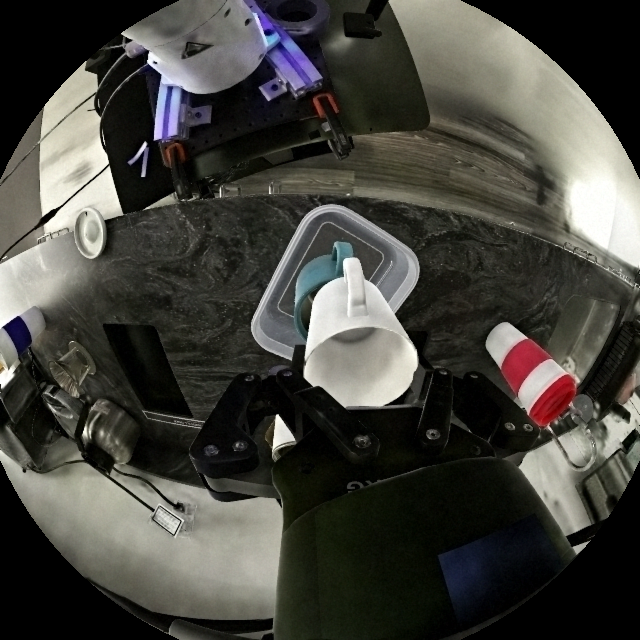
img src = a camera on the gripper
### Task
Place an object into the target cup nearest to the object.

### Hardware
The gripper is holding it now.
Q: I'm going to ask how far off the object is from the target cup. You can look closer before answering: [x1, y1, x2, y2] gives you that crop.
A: [220, 190, 440, 410]
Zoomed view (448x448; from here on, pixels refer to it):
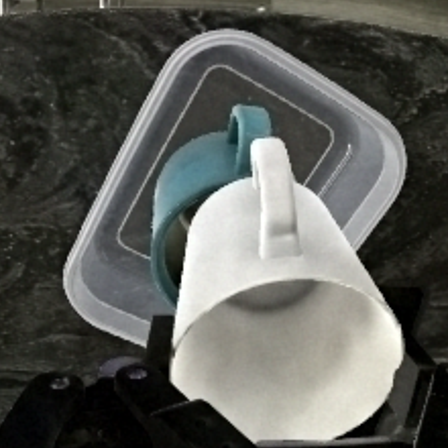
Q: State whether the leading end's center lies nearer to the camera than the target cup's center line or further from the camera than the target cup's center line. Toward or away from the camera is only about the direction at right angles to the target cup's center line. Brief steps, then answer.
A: Leading end at (261, 245), target cup at (237, 262)
Gap along the axis ≈ 10.3 mm
Pushed straight in, it lands at (258, 234)
Its miss has a component of 22.5 px nearer to the camera
Scale that way ≈ 1.89 px/mm
Offset = 22.5 / 1.89 = 11.9 mm
So: nearer
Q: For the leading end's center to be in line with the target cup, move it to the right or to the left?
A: left
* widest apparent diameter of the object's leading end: 148 px
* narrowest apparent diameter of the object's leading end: 129 px
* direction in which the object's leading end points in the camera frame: [0.00, -0.51, 0.86]
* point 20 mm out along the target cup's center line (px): (242, 286)
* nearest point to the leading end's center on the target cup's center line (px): (239, 274)
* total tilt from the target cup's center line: 2°
